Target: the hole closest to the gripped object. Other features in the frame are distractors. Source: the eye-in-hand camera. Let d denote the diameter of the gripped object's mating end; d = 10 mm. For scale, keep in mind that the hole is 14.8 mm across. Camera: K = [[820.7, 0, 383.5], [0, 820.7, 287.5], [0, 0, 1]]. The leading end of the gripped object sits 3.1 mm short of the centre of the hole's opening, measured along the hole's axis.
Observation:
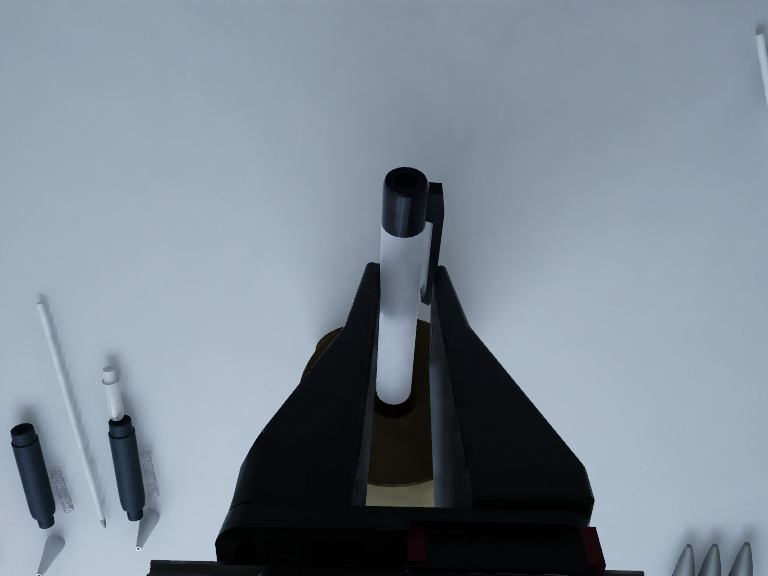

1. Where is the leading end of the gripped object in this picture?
[393, 390]
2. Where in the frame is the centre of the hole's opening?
[392, 394]
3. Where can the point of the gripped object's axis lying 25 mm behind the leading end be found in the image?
[396, 336]
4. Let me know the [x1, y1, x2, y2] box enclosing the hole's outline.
[367, 372, 418, 418]
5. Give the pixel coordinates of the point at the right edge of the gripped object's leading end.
[410, 391]
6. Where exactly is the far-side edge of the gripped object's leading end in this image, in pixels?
[393, 376]
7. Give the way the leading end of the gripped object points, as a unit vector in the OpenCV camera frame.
[-0.03, 0.67, 0.74]
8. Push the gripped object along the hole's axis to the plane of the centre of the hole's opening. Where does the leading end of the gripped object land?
[393, 395]
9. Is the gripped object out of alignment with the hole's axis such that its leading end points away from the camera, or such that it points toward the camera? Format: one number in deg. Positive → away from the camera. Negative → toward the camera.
-8
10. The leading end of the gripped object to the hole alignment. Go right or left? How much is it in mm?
0 mm
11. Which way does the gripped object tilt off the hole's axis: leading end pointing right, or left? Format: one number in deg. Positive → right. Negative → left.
-1
